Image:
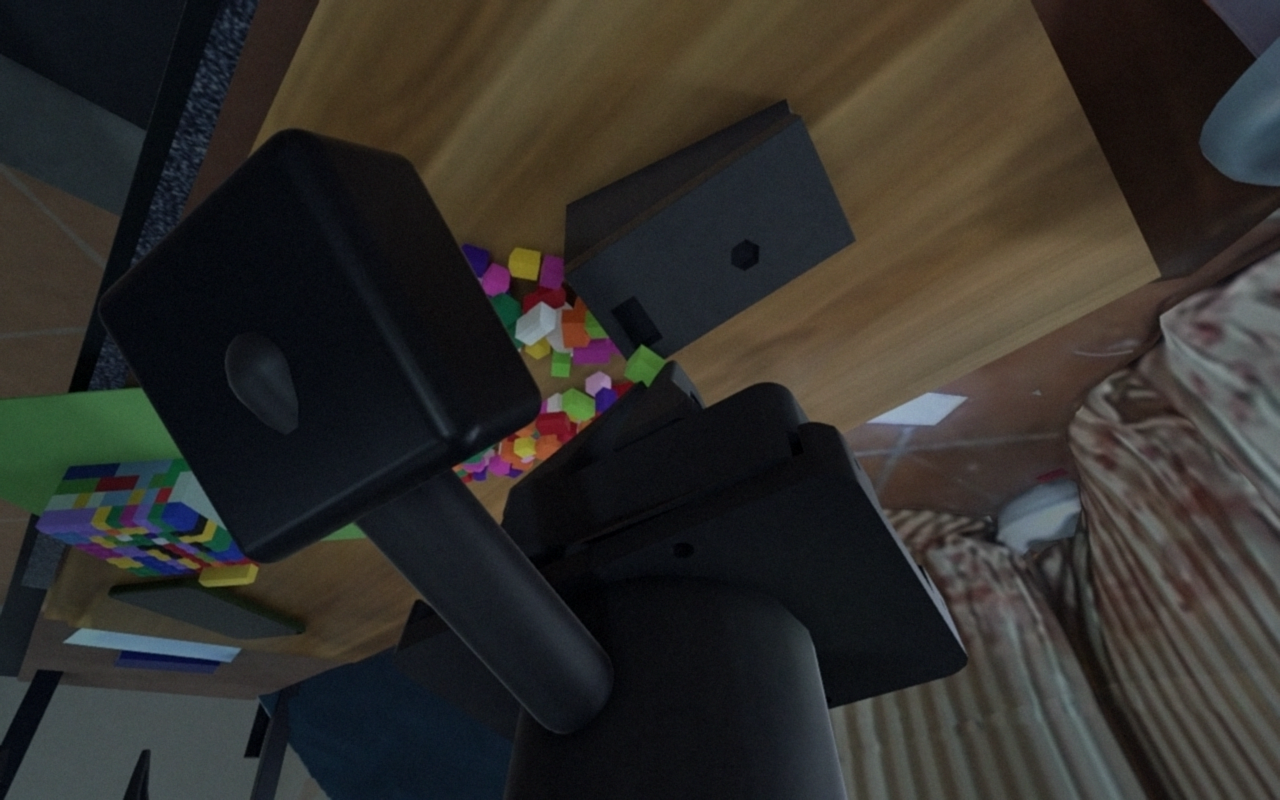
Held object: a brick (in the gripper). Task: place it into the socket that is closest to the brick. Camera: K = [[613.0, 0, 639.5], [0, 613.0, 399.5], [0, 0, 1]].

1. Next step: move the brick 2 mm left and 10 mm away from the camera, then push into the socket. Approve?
Not yet. That move goes the wrong way. Swing the brick's tail end 13 degrees right, pivoting on its leading end. Roll it 22 degrees clockwise, as seen from its tail end. Move the brick 2 mm left and 10 mm towards the camera. Then slide it straight in.
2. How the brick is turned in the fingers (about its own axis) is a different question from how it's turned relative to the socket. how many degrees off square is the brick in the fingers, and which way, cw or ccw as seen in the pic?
21° ccw
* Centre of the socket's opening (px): (635, 325)
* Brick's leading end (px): (654, 366)
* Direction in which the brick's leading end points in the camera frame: [0.11, -0.54, 0.83]
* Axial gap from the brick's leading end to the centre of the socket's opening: 14 mm
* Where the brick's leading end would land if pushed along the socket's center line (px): (649, 349)
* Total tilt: 13 degrees
